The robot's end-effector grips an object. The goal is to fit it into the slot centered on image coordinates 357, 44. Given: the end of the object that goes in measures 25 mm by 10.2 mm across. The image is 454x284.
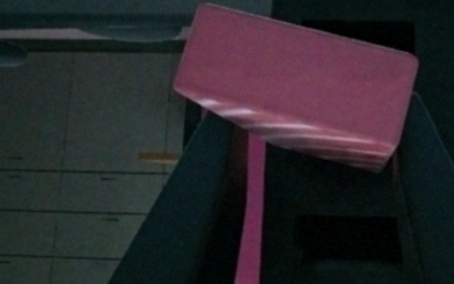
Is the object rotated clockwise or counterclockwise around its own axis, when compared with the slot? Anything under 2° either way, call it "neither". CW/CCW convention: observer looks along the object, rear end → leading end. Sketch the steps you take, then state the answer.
Across its leading end, its midline runs from (277, 122) to (386, 151)
Matched to the slot, that would run from (275, 135) to (388, 137)
So it's rolled about 13° clockwise
So: clockwise
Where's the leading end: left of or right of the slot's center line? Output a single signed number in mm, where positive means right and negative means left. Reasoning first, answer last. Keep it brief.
Leading end at (331, 136), slot at (357, 44)
Gap along the axis ≈ 2.0 mm
Pushed straight in, it lands at (332, 137)
Its miss has a component of 25.4 px left
Scale that way ≈ 4.42 px/mm
Offset = 25.4 / 4.42 = 5.7 mm
So: -5.7
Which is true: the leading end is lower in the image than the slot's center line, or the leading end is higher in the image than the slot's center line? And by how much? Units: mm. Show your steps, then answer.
Leading end at (331, 136), slot at (357, 44)
Gap along the axis ≈ 2.0 mm
Pushed straight in, it lands at (332, 137)
Its miss has a component of 92.8 px down in the image
Scale that way ≈ 4.37 px/mm
Offset = 92.8 / 4.37 = 21.2 mm
So: lower, 21.2 mm
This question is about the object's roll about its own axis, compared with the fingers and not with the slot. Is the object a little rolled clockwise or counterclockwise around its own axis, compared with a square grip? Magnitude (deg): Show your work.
Across its leading end, its midline runs from (277, 122) to (386, 151)
Square in the fingers, that would run from (275, 137) to (388, 135)
So it's rolled about 16° clockwise
So: clockwise, 16°
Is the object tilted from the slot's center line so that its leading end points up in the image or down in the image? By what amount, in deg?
0°
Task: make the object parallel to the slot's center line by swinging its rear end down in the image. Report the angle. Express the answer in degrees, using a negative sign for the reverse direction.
0
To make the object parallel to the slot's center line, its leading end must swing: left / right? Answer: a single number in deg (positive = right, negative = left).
0
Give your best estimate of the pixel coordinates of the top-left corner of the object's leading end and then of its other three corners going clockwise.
(283, 100), (392, 128), (381, 173), (270, 144)
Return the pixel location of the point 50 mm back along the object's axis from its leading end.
(313, 104)
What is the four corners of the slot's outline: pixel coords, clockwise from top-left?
(301, 19), (415, 21), (414, 69), (299, 68)
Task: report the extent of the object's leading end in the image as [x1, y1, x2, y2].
[270, 100, 392, 173]
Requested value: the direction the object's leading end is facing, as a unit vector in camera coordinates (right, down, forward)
[0.04, 0.19, 0.98]
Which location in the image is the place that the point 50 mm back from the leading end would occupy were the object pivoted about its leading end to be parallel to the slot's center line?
(312, 105)
